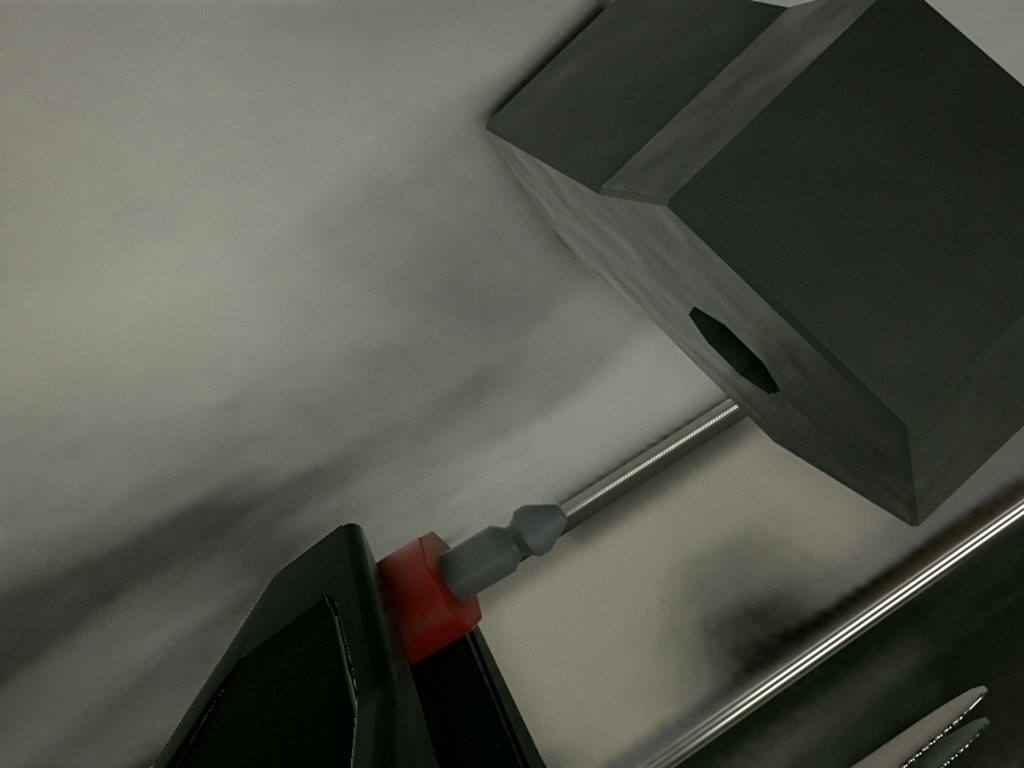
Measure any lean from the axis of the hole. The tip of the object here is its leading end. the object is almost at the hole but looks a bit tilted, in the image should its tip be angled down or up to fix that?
its tip should be angled up.
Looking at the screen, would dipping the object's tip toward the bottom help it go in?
No
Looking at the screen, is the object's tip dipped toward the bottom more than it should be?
Yes
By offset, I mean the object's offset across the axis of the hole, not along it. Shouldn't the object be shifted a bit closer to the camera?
Yes
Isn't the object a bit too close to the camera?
No
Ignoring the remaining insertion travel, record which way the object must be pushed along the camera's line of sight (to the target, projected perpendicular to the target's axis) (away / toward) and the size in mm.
Toward, 3.8 mm
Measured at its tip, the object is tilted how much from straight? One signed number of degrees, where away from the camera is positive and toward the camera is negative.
-6.3°
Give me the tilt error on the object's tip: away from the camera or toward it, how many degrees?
Toward the camera, 6.3°
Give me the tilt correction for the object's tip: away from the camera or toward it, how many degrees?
Away from the camera, 6.3°
